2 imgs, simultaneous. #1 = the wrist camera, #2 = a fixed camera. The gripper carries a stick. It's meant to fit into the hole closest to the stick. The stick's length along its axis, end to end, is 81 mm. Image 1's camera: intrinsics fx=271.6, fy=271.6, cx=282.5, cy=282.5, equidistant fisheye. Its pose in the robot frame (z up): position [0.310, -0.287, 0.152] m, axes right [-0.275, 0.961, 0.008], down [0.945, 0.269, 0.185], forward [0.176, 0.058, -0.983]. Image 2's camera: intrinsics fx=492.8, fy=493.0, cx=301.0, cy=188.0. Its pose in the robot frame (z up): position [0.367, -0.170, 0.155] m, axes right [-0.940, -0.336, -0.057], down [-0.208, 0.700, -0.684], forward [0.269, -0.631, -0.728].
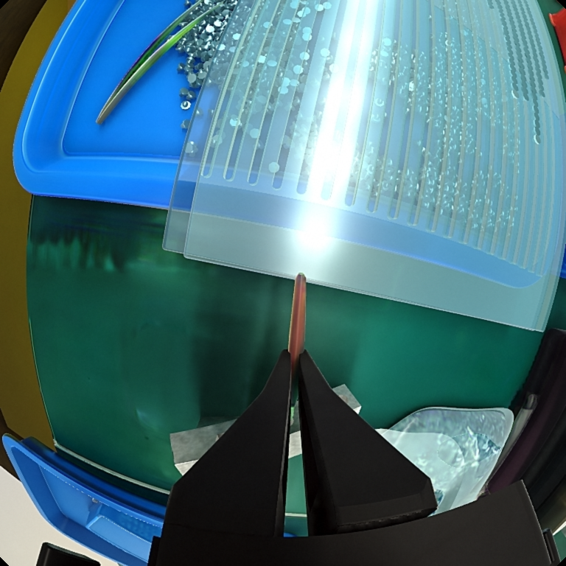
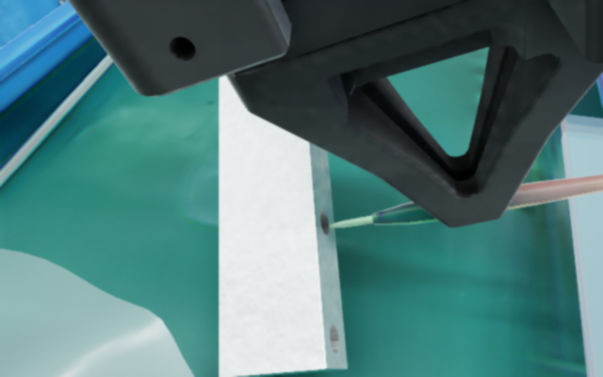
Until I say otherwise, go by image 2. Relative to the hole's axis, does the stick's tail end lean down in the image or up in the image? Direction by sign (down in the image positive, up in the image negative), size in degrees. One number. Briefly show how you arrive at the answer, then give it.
Leading end at (330, 226)
50 mm back along its center line: (511, 197)
If it were straight, that would be at (510, 193)
The difference has a component of 3.9 px down in the image
At about 3.83 px/mm, that's 3.9 / 3.83 = 1.0 mm
Its tail end leans asin(1.0 / 50) = 1° that way, so its leading end points up in the image
=> +1
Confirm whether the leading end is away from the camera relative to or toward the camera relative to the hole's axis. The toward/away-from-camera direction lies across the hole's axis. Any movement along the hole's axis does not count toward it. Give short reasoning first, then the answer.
Image 2: leading end at (330, 226), hole at (324, 222)
Image 1: leading end at (290, 419), hole at (286, 420)
Let g be the gap along the axis, d the offset away from image 2's camera, and s the offset downward in image 2
s ≈ 1.3 mm
In image 2 it looks 1.4 mm out along the axis: 0.95 g + 0.3 d = 1.4
In image 1 it looks 2.4 mm across the axis (right is positive): -0.7 d + 0.71 s = 2.4
Solving: g = 2.1 mm, d = -2.1 mm
=> toward
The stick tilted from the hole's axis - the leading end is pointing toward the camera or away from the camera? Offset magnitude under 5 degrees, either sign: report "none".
none
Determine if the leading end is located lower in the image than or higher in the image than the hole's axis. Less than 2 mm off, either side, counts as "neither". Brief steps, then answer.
Leading end at (330, 226), hole at (324, 222)
Gap along the axis ≈ 2.2 mm
Pushed straight in, it lands at (323, 227)
Its miss has a component of 4.5 px down in the image
Scale that way ≈ 3.37 px/mm
Offset = 4.5 / 3.37 = 1.3 mm
=> neither
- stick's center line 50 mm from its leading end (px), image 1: (296, 347)
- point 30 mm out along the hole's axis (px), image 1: (288, 385)
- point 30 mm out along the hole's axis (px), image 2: (425, 204)
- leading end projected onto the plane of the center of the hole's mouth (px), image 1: (290, 421)
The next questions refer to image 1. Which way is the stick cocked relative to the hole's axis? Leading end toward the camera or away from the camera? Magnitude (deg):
toward, 2 degrees
